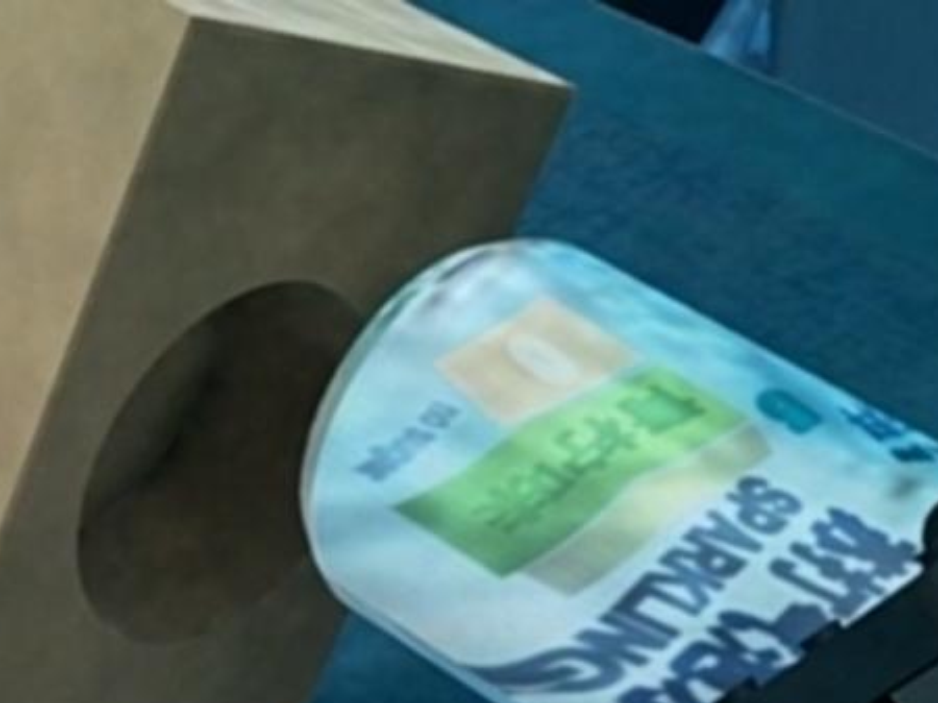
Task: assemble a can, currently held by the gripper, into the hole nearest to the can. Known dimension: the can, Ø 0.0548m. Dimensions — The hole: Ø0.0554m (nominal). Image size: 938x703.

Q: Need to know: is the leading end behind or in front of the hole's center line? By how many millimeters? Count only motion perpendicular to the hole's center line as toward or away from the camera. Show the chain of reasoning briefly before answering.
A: Leading end at (427, 409), hole at (229, 467)
Gap along the axis ≈ 20.0 mm
Pushed straight in, it lands at (324, 348)
Its miss has a component of 16.9 px away from the viewer
Scale that way ≈ 4.26 px/mm
Offset = 16.9 / 4.26 = 4.0 mm
So: 4.0 mm behind
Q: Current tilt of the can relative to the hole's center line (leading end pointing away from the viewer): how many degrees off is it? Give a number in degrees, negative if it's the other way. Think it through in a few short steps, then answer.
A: If it were straight, the can would be seen about 56° from end-on
It's seen about 57° from end-on
Its back end leans 57 - 56 = 1° away from the viewer, so its leading end points toward the viewer
So: -1
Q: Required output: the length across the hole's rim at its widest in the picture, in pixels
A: 406
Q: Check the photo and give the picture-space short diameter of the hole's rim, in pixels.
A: 236
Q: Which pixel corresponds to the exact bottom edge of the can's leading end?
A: (327, 564)
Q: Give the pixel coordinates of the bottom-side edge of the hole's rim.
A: (122, 637)
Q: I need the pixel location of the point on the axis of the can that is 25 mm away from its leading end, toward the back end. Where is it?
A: (566, 492)
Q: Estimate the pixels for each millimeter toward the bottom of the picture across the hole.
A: 7.3
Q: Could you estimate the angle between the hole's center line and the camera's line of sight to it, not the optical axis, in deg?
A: 53
